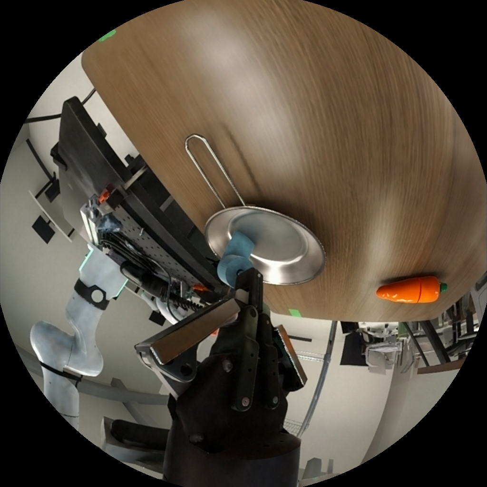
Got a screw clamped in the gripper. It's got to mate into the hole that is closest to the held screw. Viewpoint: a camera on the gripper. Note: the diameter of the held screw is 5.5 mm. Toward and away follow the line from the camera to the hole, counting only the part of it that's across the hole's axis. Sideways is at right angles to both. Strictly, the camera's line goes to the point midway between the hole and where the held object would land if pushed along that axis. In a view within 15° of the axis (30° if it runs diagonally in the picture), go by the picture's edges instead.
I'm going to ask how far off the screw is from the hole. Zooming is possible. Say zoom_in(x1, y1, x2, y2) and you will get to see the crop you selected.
zoom_in(180, 230, 280, 330)
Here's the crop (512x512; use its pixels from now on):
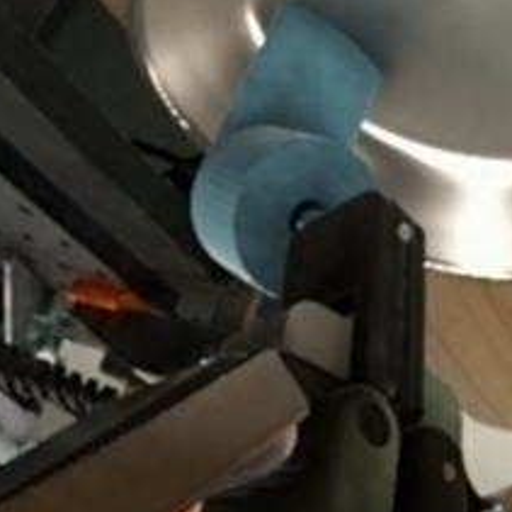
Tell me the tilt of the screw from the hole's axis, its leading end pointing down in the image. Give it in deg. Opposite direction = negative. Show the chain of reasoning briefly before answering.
Leading end at [309, 225]
20 mm back along its center line: [374, 231]
If it were straight, that would be at [361, 248]
The difference has a component of 20.7 px up in the image
At about 6.0 px/mm, that's 20.7 / 6.0 = 3.4 mm
Its back end leans asin(3.4 / 20) = 10° that way, so its leading end points down in the image
So: +10
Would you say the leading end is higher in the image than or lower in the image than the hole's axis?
Lower
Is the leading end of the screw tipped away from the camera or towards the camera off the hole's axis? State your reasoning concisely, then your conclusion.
Leading end at [309, 225]
20 mm back along its center line: [374, 231]
If it were straight, that would be at [361, 248]
The difference has a component of 6.3 px away from the camera
At about 5.09 px/mm, that's 6.3 / 5.09 = 1.2 mm
Its back end leans asin(1.2 / 20) = 3° that way, so its leading end points towards the camera
So: Towards
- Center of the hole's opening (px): [310, 221]
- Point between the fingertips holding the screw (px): [348, 230]
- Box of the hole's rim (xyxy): [289, 199, 330, 243]
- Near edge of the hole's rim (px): [291, 213]
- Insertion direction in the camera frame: [-0.45, -0.03, 0.89]
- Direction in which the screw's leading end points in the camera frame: [-0.56, 0.10, 0.83]
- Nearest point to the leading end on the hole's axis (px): [318, 225]
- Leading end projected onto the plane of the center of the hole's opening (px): [300, 221]
